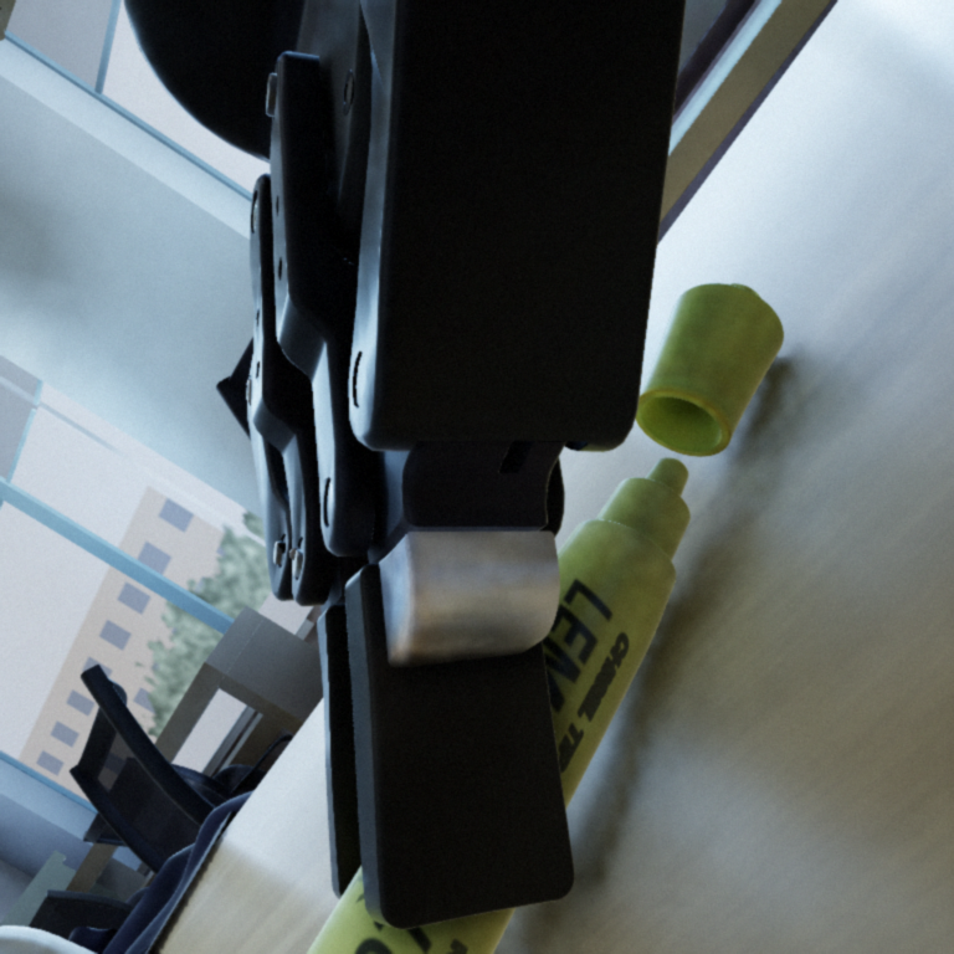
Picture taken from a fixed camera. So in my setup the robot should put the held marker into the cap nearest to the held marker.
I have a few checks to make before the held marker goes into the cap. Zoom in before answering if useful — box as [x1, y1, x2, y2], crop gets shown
[510, 370, 840, 700]
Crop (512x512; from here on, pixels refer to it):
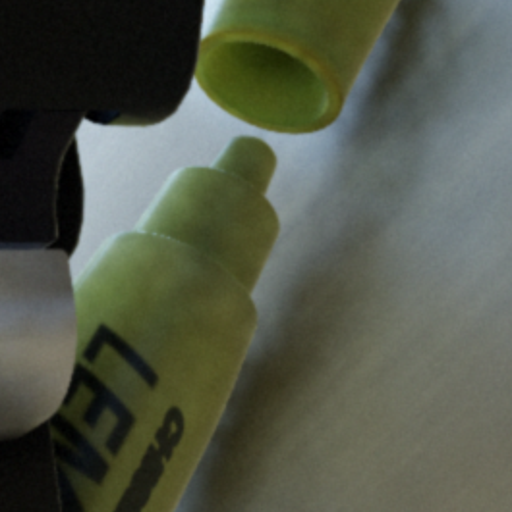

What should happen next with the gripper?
Swing the held marker's back end 4° right and 3° farther from the camera, pivoting on its leading end. Then slide it straight in.
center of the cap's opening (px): (264, 84)
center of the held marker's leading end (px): (261, 138)
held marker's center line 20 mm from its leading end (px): (173, 294)
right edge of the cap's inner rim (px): (324, 111)
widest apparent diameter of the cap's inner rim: 130 px
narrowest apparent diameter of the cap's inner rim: 73 px
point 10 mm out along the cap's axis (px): (227, 162)
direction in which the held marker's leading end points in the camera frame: [0.51, -0.73, 0.46]
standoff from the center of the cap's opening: 5.4 mm
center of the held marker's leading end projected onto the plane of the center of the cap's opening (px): (280, 97)
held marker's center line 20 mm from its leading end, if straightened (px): (183, 304)
